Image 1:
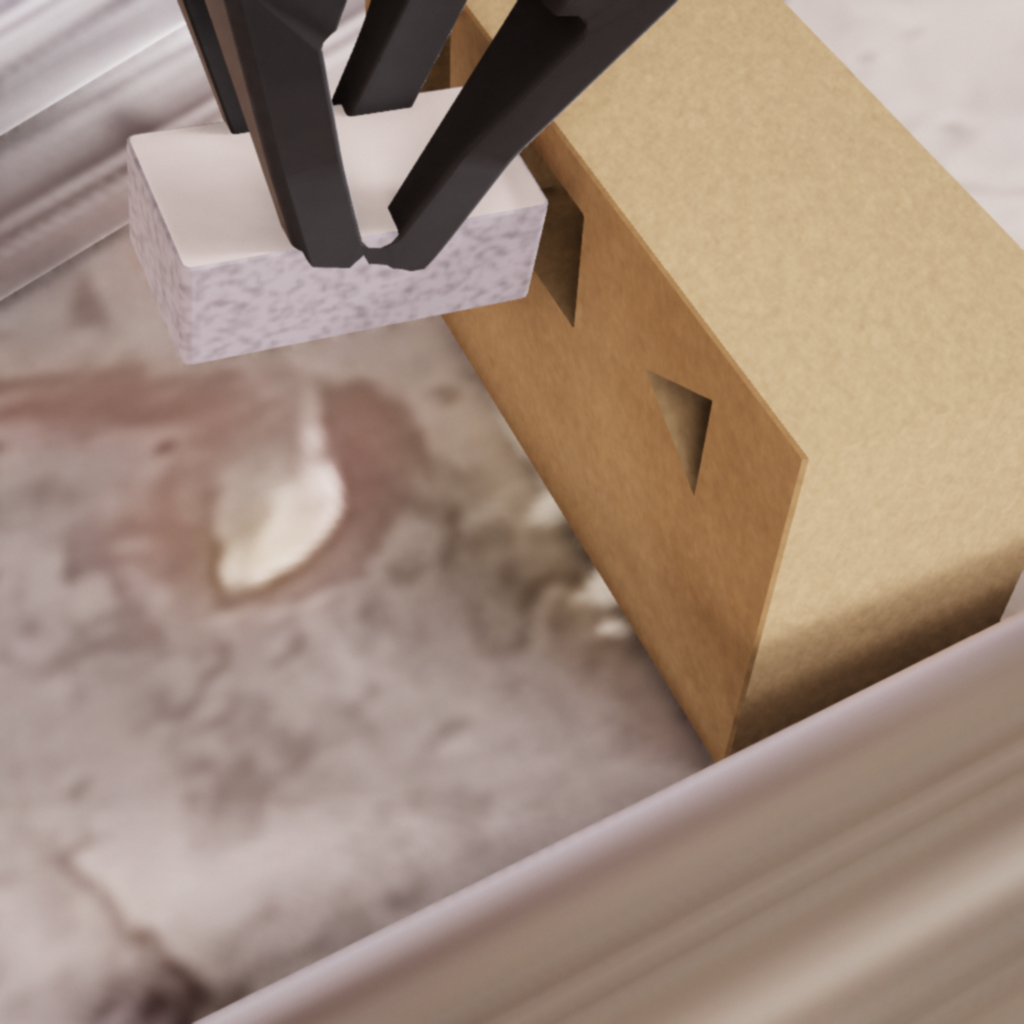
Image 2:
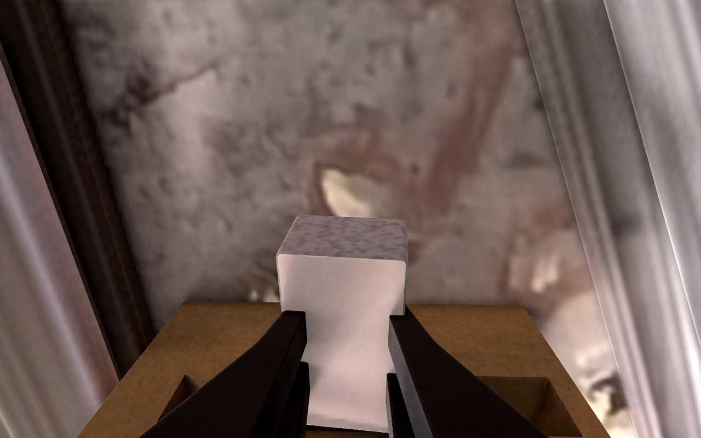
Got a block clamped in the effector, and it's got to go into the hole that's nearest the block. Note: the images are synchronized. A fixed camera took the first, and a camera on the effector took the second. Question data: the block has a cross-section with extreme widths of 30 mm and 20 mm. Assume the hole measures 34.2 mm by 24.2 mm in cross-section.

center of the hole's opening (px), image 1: [533, 209]
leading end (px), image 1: [503, 190]
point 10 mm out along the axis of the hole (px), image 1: [478, 224]
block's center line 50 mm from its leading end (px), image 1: [204, 242]
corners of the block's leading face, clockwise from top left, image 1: [476, 82], [551, 205], [530, 297], [460, 177]
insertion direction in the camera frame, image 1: [0.91, -0.30, 0.29]
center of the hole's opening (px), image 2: [347, 400]
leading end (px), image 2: [347, 399]
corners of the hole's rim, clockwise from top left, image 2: [300, 372], [397, 374], [403, 433], [288, 430]
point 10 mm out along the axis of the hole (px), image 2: [346, 375]
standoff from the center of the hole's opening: 5.5 mm
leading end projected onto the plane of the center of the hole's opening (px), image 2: [348, 413]
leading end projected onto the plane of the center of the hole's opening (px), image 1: [533, 182]
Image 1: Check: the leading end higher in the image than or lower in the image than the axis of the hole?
higher
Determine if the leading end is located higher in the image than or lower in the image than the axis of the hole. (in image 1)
higher
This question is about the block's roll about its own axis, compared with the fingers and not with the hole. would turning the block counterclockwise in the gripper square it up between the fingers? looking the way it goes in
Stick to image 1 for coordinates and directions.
yes
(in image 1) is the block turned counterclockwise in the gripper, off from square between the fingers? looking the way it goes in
no
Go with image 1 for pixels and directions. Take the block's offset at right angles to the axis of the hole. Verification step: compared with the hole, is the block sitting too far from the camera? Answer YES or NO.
NO
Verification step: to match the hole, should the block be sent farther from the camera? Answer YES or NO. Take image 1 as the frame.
YES
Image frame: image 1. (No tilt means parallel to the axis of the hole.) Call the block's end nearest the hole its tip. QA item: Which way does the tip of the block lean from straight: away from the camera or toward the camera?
The tip leans 3° away from the camera.
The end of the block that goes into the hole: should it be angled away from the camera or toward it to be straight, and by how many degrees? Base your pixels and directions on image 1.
Toward the camera, 3°
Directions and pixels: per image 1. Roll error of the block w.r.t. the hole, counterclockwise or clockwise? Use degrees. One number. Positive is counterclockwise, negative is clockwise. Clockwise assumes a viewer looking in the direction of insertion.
-4
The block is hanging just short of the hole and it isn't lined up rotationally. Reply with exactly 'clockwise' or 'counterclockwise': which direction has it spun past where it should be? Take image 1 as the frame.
clockwise
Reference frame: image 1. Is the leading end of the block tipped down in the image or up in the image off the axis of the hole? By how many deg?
down, 5 degrees
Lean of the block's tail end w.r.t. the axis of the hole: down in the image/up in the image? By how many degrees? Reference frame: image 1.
up, 5 degrees
